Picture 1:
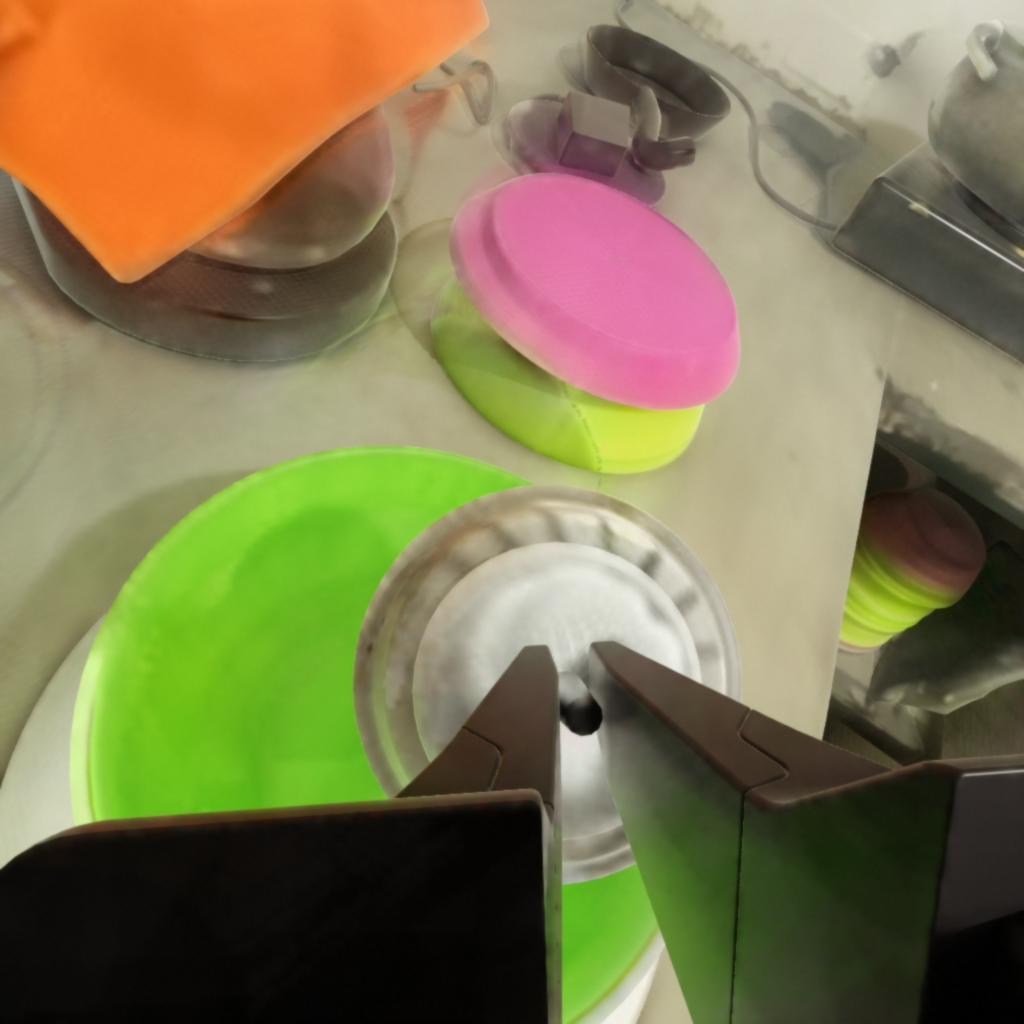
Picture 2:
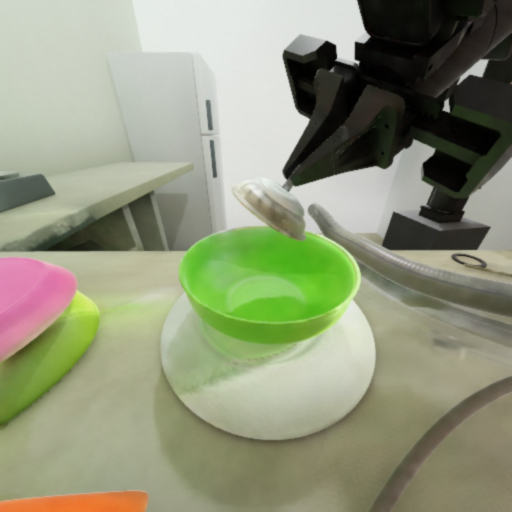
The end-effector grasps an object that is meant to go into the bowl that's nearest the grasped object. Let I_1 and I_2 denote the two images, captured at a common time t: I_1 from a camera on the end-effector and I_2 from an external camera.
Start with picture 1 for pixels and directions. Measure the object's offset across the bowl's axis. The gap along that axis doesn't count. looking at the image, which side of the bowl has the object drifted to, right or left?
right

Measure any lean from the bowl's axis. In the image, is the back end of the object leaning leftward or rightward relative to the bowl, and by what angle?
Leftward, 15°

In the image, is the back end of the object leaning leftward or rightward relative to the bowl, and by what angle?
Leftward, 15°

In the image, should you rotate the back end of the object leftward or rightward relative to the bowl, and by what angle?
Rightward, 15°

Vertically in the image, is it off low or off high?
Low

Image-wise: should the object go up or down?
Up

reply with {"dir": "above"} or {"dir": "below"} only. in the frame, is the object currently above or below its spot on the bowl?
{"dir": "below"}

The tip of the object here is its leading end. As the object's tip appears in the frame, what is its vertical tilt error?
Tip tilted up
